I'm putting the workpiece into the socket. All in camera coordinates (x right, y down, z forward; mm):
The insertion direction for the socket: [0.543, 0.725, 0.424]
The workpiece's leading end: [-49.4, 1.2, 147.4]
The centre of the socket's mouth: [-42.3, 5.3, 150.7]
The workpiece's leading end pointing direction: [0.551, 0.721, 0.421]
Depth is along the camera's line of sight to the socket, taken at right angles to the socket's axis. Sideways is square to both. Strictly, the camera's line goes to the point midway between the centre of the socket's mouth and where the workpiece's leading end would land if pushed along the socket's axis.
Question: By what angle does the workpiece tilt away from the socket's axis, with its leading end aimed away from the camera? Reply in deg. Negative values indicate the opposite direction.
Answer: 0
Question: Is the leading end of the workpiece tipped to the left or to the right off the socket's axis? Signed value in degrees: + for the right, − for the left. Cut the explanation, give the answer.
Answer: 0
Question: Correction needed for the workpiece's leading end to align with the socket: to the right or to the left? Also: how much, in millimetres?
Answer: 3.0 mm right
